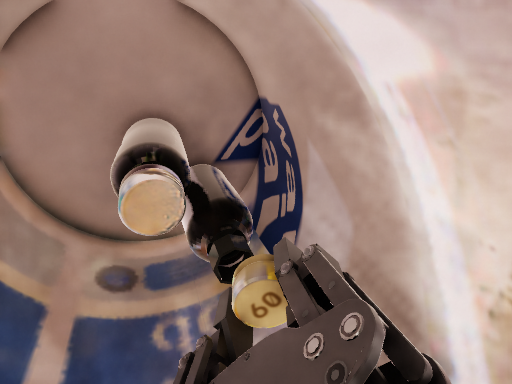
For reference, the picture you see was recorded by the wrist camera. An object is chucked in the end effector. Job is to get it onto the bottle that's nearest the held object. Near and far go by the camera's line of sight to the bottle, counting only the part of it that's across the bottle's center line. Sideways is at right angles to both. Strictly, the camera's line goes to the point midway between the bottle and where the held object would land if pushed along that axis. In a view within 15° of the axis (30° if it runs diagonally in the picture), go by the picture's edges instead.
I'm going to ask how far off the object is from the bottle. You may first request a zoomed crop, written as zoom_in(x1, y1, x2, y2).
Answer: zoom_in(180, 190, 310, 320)
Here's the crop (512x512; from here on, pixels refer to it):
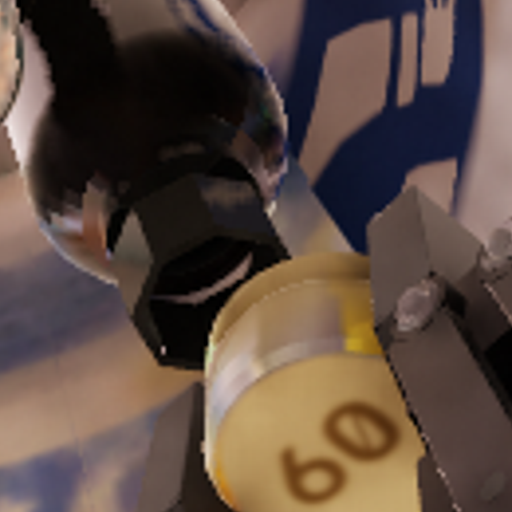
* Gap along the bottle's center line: 21.2 mm
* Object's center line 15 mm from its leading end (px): [337, 443]
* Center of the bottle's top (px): [219, 302]
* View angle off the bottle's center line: 38°
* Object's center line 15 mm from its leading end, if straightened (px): [381, 440]
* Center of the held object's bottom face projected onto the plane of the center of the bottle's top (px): [275, 249]

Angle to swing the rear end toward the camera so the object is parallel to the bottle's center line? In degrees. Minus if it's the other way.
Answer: -8

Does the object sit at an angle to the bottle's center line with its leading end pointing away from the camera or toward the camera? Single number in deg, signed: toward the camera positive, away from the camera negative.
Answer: -8

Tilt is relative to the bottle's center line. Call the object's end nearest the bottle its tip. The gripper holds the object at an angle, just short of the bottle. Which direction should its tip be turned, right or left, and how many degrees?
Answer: Left, 16 degrees

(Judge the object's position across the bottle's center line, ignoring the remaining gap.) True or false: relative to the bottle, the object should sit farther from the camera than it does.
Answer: True

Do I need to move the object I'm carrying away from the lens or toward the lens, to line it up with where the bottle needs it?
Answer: I need to move it away from the lens.
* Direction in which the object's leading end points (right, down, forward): [-0.01, -0.38, 0.93]
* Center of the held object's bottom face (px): [331, 351]
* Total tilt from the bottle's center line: 18°
